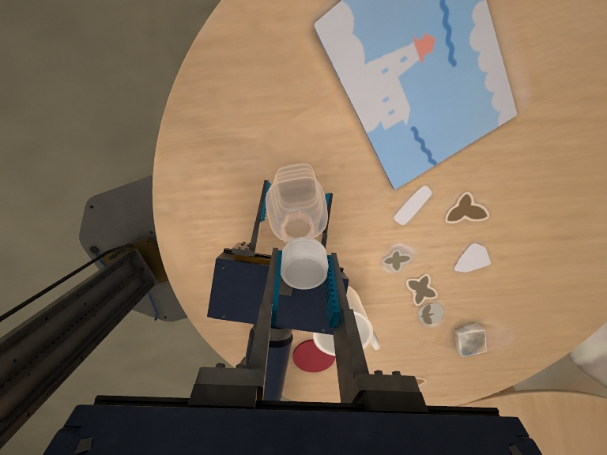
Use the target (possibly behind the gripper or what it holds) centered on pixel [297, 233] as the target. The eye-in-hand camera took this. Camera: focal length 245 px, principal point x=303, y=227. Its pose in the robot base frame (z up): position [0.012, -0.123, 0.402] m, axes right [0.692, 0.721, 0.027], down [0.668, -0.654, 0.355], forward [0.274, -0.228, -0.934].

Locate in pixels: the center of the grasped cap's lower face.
x=303, y=253

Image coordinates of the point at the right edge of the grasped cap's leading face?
x=325, y=252

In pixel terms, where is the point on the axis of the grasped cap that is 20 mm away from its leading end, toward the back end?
x=304, y=271

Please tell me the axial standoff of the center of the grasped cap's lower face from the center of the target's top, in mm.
20 mm

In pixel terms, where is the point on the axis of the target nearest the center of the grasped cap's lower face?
x=297, y=243

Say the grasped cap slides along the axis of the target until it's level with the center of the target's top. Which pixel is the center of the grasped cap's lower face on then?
x=303, y=242

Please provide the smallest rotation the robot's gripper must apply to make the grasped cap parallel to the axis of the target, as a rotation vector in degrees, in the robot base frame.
[-8, -8, 0]

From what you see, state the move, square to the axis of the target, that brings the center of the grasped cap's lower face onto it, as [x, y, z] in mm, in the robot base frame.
[-8.6, 2.3, 0.0]

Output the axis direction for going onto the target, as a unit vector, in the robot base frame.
[0.00, 0.00, -1.00]

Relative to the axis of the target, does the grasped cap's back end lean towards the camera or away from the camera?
away

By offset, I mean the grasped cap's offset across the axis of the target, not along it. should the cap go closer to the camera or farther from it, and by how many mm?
closer to the camera, 8 mm

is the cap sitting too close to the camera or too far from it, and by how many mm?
too far from the camera, 8 mm

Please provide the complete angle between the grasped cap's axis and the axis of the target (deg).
11.4°
